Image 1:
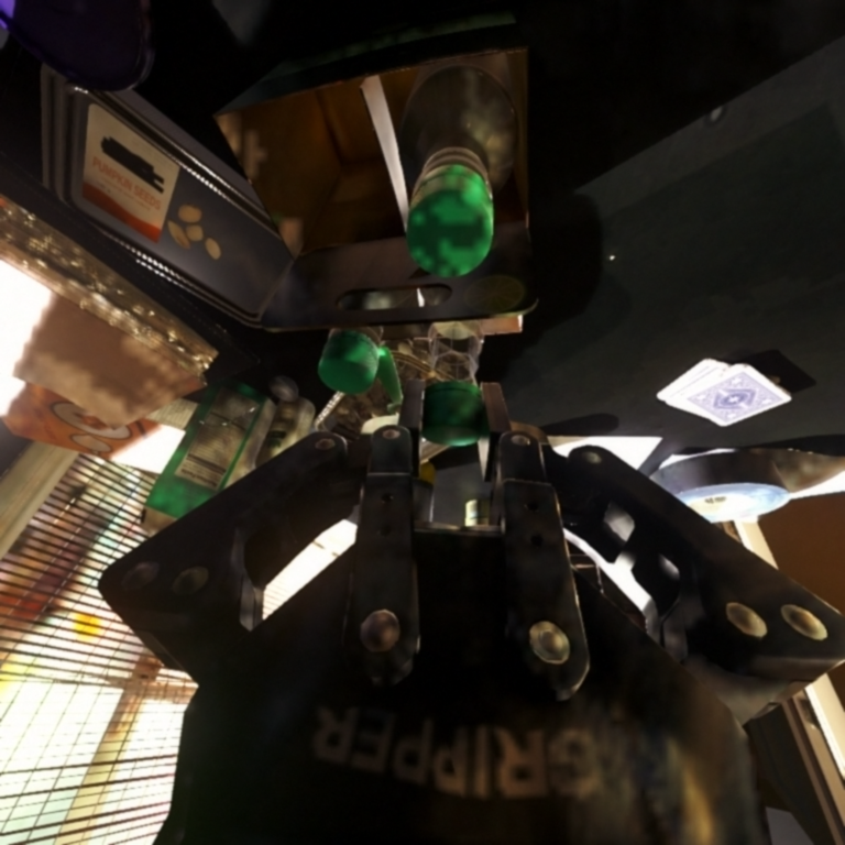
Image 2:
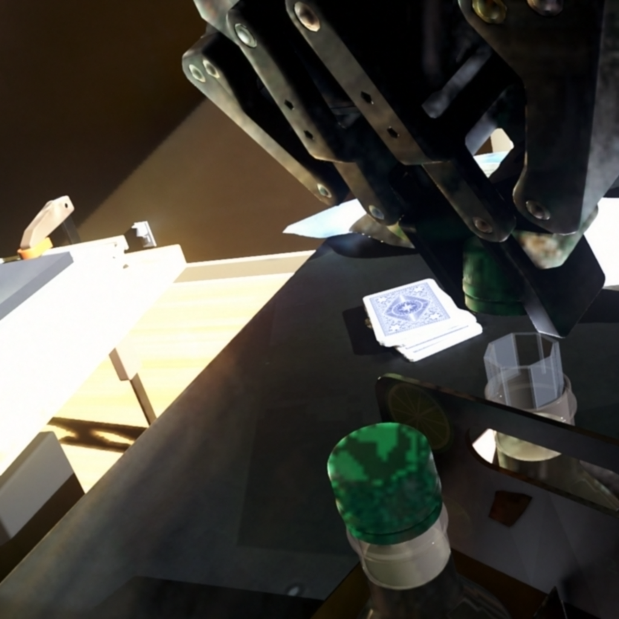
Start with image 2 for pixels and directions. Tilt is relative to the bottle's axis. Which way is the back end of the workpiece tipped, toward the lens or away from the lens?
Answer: Away from the lens

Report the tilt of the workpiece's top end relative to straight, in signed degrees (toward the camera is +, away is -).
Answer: -9°

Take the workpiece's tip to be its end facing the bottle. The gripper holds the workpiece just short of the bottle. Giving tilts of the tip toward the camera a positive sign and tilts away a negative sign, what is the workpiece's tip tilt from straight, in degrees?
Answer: +9°

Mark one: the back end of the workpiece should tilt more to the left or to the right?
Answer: left
